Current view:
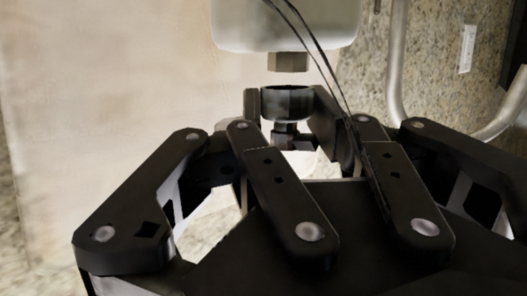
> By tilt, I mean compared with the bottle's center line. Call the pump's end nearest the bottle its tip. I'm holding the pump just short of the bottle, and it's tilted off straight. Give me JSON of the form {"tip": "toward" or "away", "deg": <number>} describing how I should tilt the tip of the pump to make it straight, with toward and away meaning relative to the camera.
{"tip": "toward", "deg": 2}
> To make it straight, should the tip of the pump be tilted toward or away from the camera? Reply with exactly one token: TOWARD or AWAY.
TOWARD
